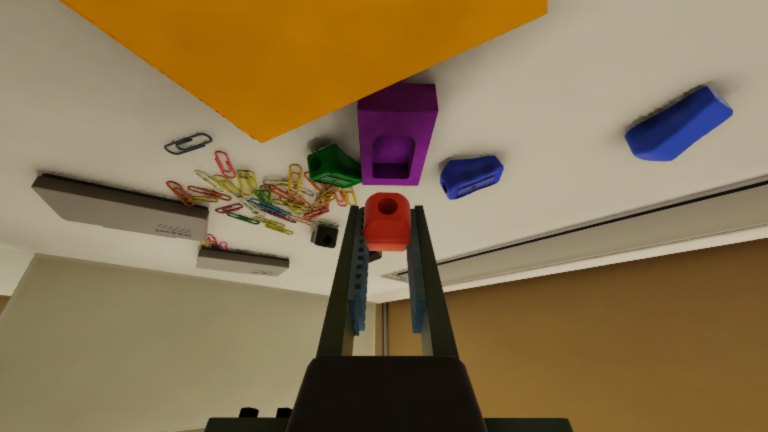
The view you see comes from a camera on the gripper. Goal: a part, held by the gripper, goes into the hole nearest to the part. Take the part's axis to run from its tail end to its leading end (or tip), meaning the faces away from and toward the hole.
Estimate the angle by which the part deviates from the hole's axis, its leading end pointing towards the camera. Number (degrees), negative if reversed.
-7
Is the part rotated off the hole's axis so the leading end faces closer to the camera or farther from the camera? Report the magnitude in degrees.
7° farther
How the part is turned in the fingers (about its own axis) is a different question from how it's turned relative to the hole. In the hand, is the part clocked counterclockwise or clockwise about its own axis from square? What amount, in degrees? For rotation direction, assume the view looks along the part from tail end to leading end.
1° clockwise
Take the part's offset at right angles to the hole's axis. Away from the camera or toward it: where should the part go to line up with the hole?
Away from it
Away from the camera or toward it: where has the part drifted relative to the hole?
Toward it
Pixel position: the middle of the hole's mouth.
(392, 159)
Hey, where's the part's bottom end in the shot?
(387, 215)
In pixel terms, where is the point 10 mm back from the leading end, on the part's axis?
(386, 234)
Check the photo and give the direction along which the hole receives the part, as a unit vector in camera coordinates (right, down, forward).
[-0.01, -0.90, 0.44]
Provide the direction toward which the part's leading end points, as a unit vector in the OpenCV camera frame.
[0.02, -0.84, 0.54]
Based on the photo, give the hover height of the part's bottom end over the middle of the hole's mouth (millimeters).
33.4
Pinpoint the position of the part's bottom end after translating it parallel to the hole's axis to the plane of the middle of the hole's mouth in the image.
(386, 156)
